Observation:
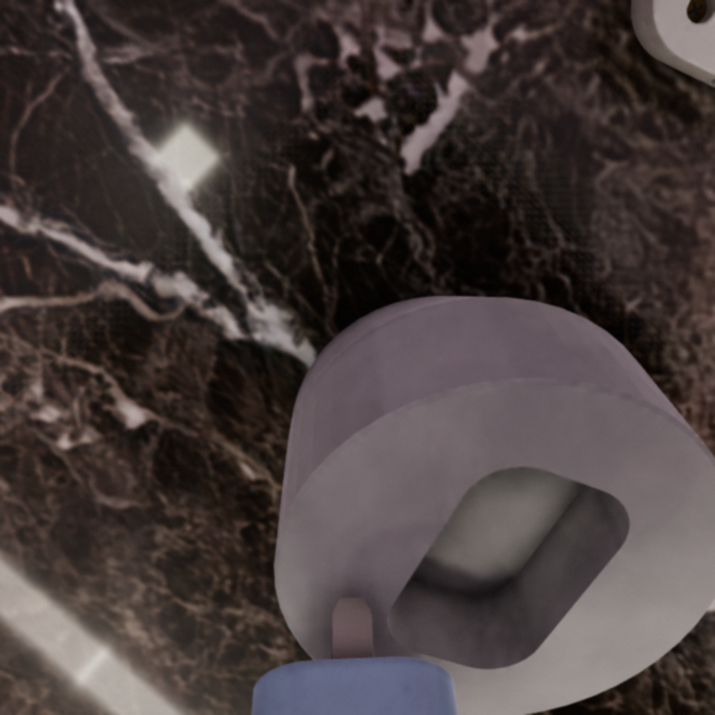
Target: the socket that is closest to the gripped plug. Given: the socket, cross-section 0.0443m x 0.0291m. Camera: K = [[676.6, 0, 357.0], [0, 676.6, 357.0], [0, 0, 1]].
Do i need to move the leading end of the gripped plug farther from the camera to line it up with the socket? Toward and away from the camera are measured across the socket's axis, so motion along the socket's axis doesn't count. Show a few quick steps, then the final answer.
Leading end at [351, 618], socket at [503, 577]
Gap along the axis ≈ 3.3 mm
Pushed straight in, it lands at [351, 603]
Its miss has a component of 5.3 px farther from the camera
Scale that way ≈ 4.22 px/mm
Offset = 5.3 / 4.22 = 1.3 mm
Answer: no
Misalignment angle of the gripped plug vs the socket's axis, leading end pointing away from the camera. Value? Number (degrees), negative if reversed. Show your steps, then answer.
If it were straight, the gripped plug would be seen about 49° from end-on
It's seen about 63° from end-on
Its tail end leans 63 - 49 = 14° farther from the camera, so its leading end points closer to the camera
Answer: -14
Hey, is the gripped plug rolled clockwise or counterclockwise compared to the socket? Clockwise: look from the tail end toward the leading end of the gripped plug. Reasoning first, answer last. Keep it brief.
Across its leading end, its midline runs from [335, 619] to [367, 618]
Matched to the socket, that would run from [337, 616] to [366, 621]
So it's rolled about 25° counterclockwise
Answer: counterclockwise
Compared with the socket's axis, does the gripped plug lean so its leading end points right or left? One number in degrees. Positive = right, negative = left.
1
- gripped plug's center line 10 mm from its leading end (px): [353, 680]
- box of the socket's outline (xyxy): [388, 467, 629, 668]
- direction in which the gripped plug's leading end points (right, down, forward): [-0.04, -0.66, 0.75]
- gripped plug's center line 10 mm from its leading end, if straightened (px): [352, 672]
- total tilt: 13°
